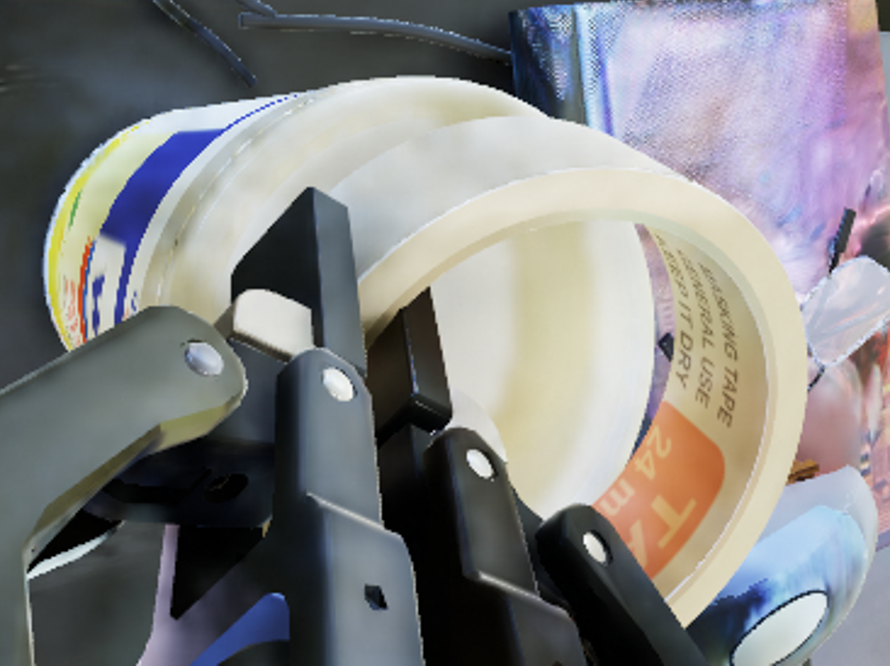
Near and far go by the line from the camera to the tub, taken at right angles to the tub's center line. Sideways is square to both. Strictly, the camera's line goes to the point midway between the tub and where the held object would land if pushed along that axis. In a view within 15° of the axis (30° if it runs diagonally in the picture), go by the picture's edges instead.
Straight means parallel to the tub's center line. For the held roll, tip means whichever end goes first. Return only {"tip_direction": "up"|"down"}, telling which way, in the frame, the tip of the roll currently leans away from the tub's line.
{"tip_direction": "up"}
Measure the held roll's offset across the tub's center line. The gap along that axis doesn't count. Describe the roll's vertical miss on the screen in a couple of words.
Too far down
